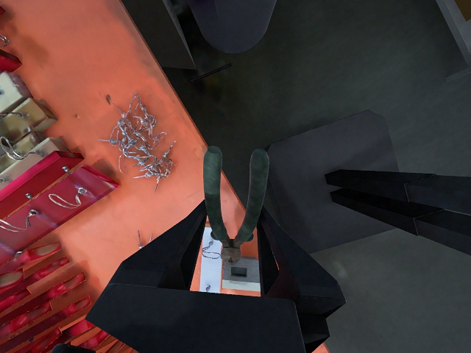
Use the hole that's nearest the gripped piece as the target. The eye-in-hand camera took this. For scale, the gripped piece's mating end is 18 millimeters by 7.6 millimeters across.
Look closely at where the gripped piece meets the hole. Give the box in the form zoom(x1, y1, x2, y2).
zoom(180, 220, 280, 320)
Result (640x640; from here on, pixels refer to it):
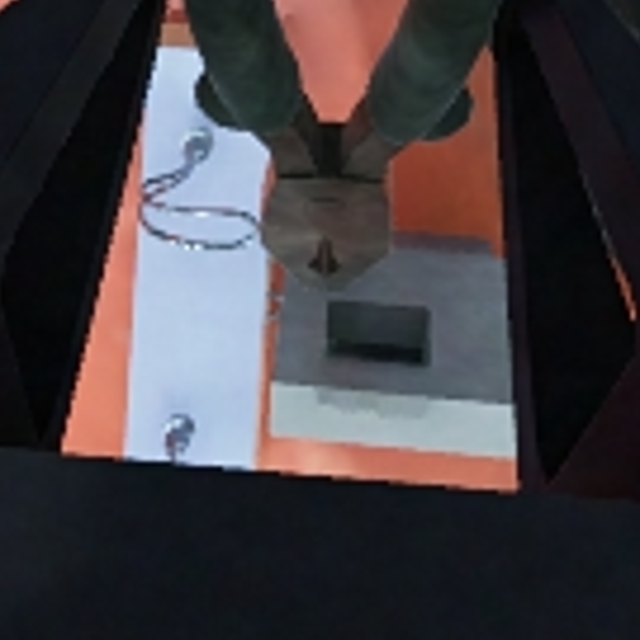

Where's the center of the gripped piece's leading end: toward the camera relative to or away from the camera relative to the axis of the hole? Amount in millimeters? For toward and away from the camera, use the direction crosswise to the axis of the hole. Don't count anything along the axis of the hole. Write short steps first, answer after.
Leading end at x=323, y=279, hole at x=378, y=332
Gap along the axis ≈ 13.9 mm
Pushed straight in, it lands at x=321, y=317
Its miss has a component of 7.4 px away from the camera
Scale that way ≈ 4.82 px/mm
Offset = 7.4 / 4.82 = 1.5 mm
Answer: Away, 1.5 mm

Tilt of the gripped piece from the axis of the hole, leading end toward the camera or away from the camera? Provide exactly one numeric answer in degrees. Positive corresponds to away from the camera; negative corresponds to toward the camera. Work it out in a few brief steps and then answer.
Leading end at x=323, y=279
50 mm back along its center line: x=330, y=164
If it were straight, that would be at x=334, y=117
The difference has a component of 43.6 px toward the camera
At about 4.82 px/mm, that's 43.6 / 4.82 = 9.0 mm
Its tail end leans asin(9.0 / 50) = 10° that way, so its leading end points away from the camera
Answer: 10

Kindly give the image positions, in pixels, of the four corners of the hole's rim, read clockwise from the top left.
x=328, y=298, x=430, y=308, x=431, y=367, x=323, y=357

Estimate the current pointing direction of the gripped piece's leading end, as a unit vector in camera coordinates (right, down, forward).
[-0.05, 0.78, 0.62]
